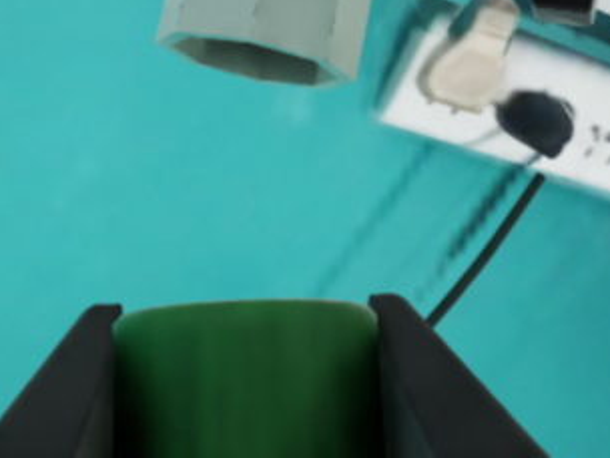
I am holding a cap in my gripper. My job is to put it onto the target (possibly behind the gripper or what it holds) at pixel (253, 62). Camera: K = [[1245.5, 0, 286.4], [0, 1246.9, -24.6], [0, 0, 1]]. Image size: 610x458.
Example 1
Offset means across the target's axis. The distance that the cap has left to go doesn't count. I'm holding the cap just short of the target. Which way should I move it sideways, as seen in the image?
Left.
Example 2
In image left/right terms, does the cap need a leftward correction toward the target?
Yes
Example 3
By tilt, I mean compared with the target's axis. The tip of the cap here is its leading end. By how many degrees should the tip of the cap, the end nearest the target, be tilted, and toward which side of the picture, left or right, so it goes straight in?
14° to the right
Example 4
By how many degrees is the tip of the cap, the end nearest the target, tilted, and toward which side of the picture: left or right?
14° to the left
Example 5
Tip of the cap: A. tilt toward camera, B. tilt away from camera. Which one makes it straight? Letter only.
A
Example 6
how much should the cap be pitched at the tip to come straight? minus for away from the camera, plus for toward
+5°
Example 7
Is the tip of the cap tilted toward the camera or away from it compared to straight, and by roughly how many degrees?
Away from the camera, 5°
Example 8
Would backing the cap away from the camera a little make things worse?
Yes
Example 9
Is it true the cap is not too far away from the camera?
No
